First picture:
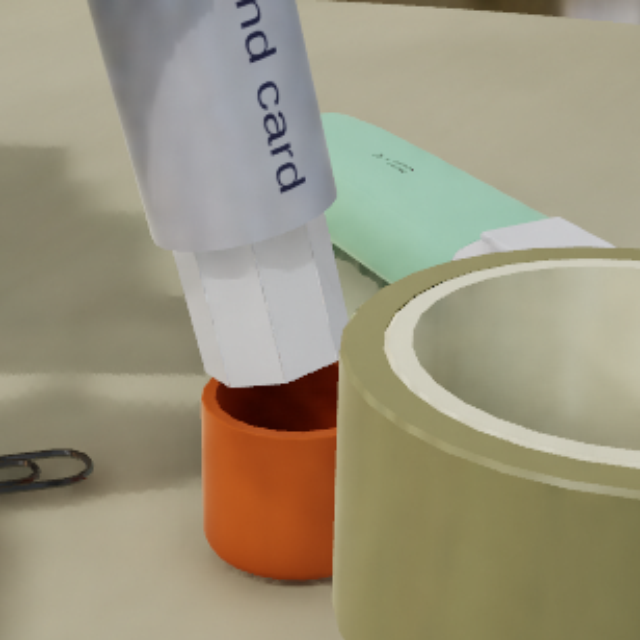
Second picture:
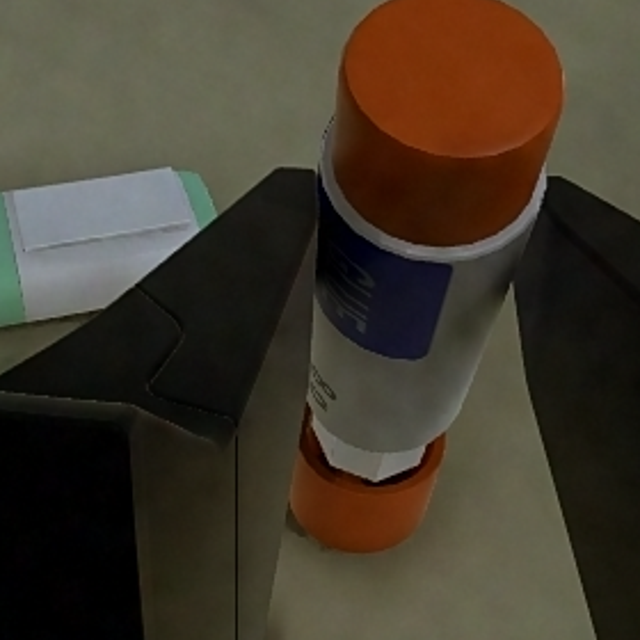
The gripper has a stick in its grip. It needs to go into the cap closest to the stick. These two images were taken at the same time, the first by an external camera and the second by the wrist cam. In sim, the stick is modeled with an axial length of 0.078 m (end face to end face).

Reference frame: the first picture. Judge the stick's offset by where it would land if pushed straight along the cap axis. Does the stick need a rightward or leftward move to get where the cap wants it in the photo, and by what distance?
Rightward, 1.9 mm

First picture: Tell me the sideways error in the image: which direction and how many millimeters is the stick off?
Left, 1.9 mm

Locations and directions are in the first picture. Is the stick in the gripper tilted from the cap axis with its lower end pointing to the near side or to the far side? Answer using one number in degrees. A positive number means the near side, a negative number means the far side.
+1
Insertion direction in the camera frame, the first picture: [0.01, 0.88, 0.47]

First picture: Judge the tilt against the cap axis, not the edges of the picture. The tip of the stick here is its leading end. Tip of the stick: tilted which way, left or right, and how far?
13° to the right
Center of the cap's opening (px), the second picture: [371, 433]
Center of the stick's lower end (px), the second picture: [373, 424]
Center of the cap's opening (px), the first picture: [295, 394]
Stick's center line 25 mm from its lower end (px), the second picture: [391, 350]
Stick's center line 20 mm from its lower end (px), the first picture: [236, 185]
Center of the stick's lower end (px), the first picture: [278, 353]
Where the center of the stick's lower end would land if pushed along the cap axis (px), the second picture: [369, 444]
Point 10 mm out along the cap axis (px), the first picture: [296, 313]
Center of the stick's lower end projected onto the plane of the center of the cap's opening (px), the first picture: [278, 393]

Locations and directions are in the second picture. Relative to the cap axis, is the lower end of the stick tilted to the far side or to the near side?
Far side
